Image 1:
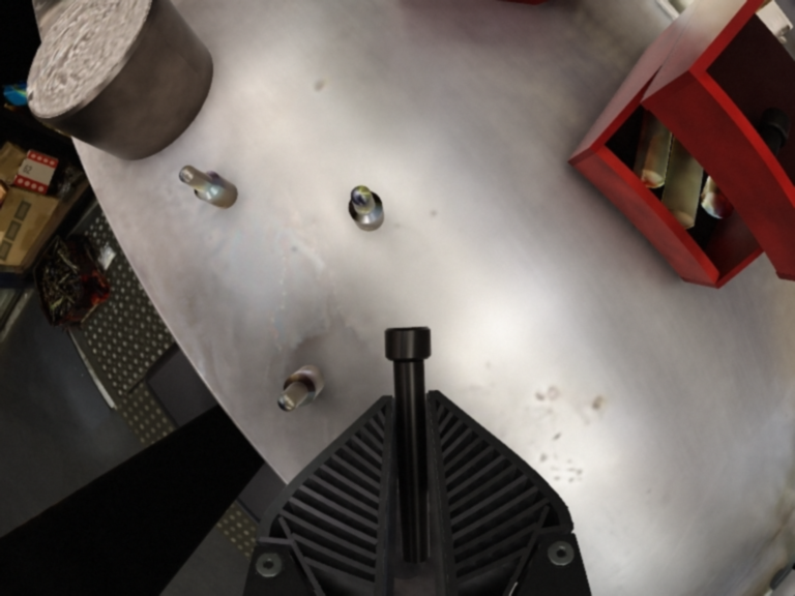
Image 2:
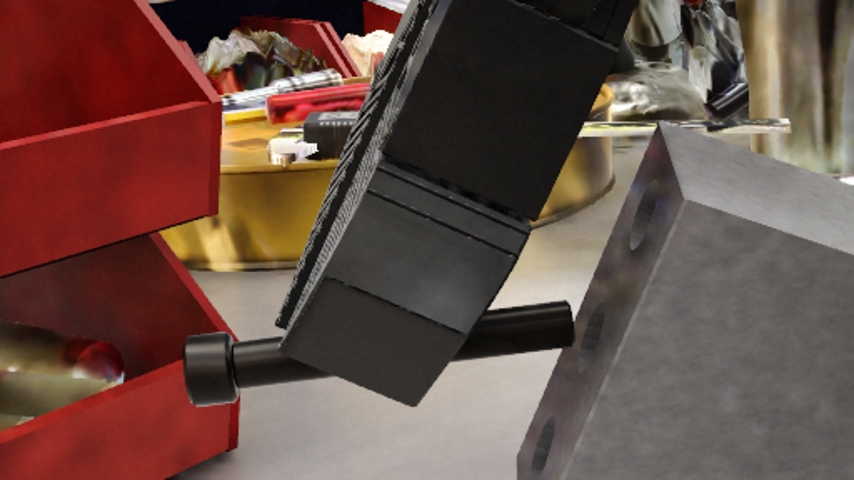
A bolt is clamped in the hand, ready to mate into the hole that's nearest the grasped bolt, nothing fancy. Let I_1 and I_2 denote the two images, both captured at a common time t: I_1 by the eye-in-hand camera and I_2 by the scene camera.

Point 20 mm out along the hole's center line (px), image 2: (484, 302)
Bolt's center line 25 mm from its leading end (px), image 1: (413, 485)
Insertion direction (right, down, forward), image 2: [0.95, 0.31, 0.08]
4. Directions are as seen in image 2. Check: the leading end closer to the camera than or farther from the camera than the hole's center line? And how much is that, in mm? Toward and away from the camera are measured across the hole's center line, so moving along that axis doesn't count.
3.1 mm farther
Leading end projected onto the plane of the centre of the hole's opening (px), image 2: (589, 329)
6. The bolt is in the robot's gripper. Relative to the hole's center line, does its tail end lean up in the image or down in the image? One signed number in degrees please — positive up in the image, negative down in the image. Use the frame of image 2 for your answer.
-25
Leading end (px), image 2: (571, 323)
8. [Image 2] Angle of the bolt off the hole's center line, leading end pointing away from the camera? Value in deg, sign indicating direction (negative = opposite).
-4
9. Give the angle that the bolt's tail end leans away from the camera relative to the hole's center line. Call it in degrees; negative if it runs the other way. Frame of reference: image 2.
4
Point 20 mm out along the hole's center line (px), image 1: (406, 526)
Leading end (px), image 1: (415, 557)
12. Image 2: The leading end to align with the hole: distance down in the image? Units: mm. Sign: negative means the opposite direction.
1.2
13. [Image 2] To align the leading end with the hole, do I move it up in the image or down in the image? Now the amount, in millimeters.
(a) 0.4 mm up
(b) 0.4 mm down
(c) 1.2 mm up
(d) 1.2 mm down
d
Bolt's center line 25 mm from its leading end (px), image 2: (433, 340)
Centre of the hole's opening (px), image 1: (404, 561)
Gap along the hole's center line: 3.5 mm
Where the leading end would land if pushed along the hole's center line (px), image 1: (415, 562)
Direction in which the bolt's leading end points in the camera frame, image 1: [0.04, 1.00, -0.06]
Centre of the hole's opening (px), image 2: (591, 336)
